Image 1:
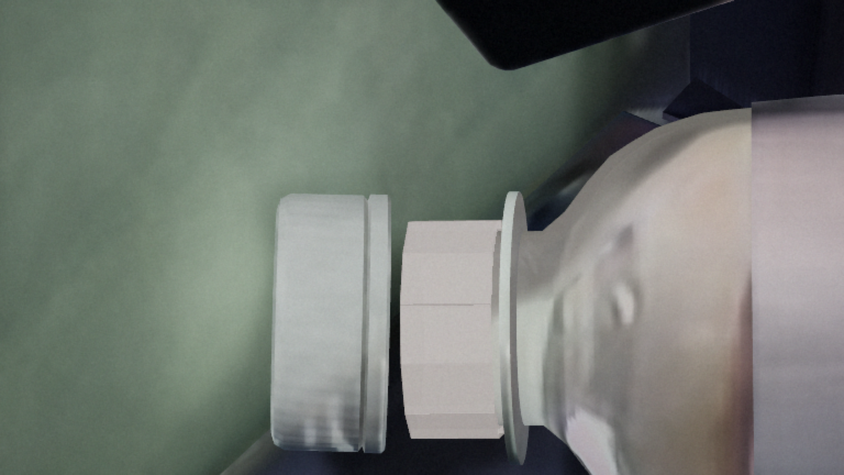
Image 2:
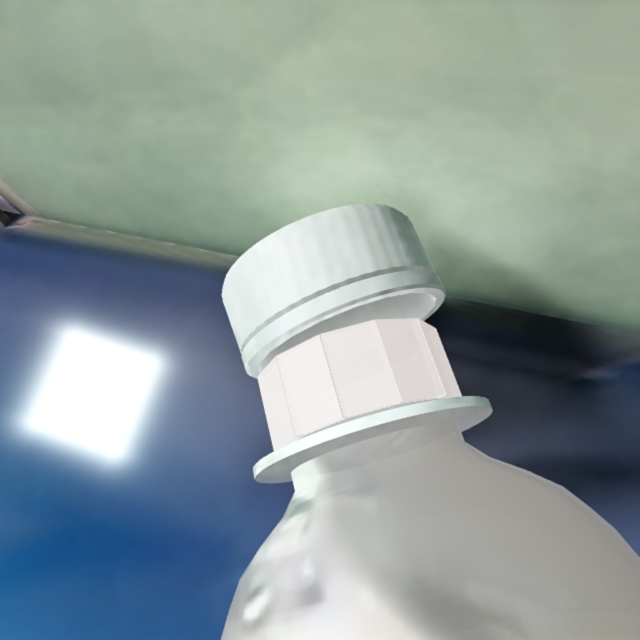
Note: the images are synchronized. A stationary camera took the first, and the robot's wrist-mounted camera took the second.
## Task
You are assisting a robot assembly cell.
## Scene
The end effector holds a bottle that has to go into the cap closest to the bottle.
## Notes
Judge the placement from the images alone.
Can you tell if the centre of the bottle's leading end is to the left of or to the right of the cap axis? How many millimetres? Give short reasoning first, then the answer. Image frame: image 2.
Leading end at [347, 360], cap at [348, 338]
Gap along the axis ≈ 3.8 mm
Pushed straight in, it lands at [339, 341]
Its miss has a component of 9.1 px to the left
Scale that way ≈ 5.46 px/mm
Offset = 9.1 / 5.46 = 1.7 mm
So: left, 1.7 mm
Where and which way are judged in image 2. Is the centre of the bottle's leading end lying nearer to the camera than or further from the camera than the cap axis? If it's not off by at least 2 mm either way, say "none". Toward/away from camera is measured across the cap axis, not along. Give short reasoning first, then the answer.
Image 2: leading end at [347, 360], cap at [348, 338]
Image 1: leading end at [412, 328], cap at [387, 323]
Let g be the gap along the axis, d the offset away from image 2's camera, and s the offset to the right in image 2
s ≈ -1.7 mm
In image 2 it looks 3.6 mm out along the axis: 0.97 g + 0.23 d = 3.6
In image 1 it looks 0.8 mm across the axis (down is positive): 0.77 d - 0.64 s = 0.8
Solving: g = 3.8 mm, d = -0.4 mm
So: none
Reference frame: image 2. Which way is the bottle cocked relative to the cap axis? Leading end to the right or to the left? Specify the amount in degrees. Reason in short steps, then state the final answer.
Leading end at [347, 360]
30 mm back along its center line: [399, 533]
If it were straight, that would be at [415, 526]
The difference has a component of 16.6 px to the left
At about 6.19 px/mm, that's 16.6 / 6.19 = 2.7 mm
Its tail end leans asin(2.7 / 30) = 5° that way, so its leading end points to the right
So: right, 5 degrees
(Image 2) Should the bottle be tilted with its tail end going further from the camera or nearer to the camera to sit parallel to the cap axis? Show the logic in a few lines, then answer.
If it were straight, the bottle would be seen about 79° from end-on
It's seen about 72° from end-on
Its tail end leans 79 - 72 = 7° nearer to the camera, so its leading end points further from the camera
So: further
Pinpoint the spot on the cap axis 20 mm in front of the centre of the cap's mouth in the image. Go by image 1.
[520, 326]
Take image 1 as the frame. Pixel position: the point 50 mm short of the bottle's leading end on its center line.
[748, 326]
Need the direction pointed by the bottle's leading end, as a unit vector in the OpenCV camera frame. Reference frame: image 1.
[-0.99, 0.01, 0.11]
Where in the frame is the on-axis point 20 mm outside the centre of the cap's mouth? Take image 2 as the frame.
[391, 442]
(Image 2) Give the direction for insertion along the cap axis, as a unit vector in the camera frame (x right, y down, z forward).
[-0.36, -0.89, 0.29]
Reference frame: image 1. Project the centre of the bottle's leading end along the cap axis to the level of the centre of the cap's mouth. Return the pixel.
[387, 328]
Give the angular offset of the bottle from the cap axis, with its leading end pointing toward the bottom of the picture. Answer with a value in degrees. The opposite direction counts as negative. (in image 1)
+2
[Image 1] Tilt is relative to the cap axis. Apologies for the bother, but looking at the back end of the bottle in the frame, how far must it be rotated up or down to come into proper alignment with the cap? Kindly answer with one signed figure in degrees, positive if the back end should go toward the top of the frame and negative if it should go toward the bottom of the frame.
-2°
